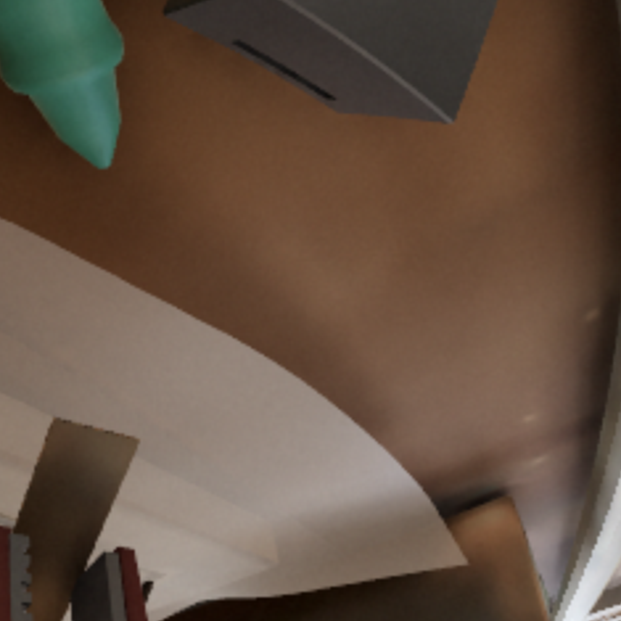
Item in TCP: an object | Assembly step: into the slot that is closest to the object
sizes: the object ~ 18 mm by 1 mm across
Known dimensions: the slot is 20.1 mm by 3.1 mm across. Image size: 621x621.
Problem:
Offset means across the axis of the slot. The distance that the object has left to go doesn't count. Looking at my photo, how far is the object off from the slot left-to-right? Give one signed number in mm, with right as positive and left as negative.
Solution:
-6.7 mm
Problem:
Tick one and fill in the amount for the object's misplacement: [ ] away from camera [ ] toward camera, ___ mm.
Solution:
Away from camera, 9.4 mm
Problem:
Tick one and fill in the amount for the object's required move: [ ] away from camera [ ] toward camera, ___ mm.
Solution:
Toward camera, 9.4 mm
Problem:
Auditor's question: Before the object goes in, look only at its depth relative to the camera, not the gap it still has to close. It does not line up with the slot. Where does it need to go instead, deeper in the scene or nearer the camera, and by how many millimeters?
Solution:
Nearer the camera, 9.4 mm
